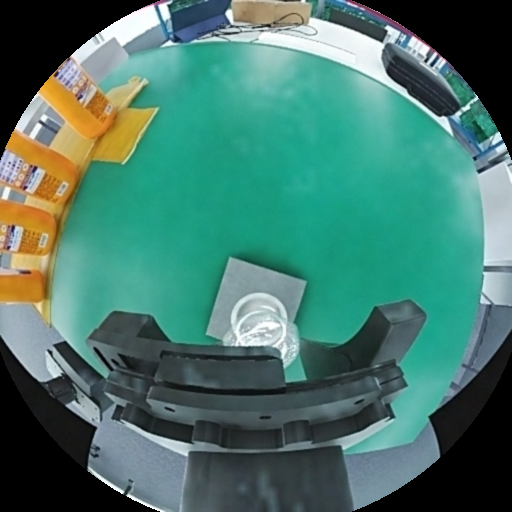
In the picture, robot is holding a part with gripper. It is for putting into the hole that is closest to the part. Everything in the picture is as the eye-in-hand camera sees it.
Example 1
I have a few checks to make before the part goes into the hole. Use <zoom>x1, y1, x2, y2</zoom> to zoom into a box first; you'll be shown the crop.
<zoom>200, 260, 300, 360</zoom>
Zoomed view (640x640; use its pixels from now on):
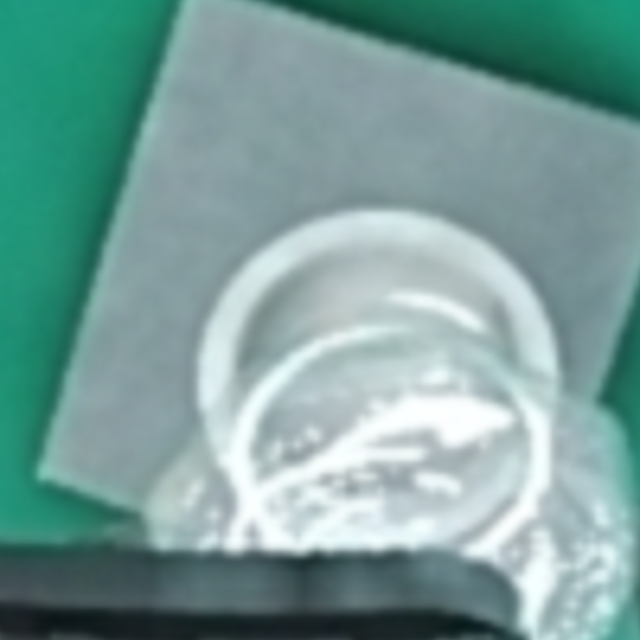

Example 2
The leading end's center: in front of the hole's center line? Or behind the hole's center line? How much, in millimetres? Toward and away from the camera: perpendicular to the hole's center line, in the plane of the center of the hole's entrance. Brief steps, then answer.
Leading end at [387, 411], hole at [378, 388]
Gap along the axis ≈ 6.4 mm
Pushed straight in, it lands at [387, 400]
Its miss has a component of 12.8 px away from the viewer
Scale that way ≈ 5.9 px/mm
Offset = 12.8 / 5.9 = 2.2 mm
Answer: 2.2 mm behind

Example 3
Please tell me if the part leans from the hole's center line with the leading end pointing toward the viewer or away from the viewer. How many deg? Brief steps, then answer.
Leading end at [387, 411]
30 mm back along its center line: [396, 528]
If it were straight, that would be at [391, 471]
The difference has a component of 60.7 px away from the viewer
At about 6.87 px/mm, that's 60.7 / 6.87 = 8.8 mm
Its back end leans asin(8.8 / 30) = 17° that way, so its leading end points toward the viewer
Answer: 17 degrees toward

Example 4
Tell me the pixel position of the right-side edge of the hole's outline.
[530, 378]

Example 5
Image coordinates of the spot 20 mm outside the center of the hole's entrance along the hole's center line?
[379, 422]

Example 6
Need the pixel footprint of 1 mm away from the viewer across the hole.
5.9

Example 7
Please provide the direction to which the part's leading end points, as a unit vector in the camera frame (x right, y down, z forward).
[-0.02, -0.21, 0.98]

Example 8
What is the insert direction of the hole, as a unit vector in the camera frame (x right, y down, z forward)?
[0.01, 0.09, 1.00]
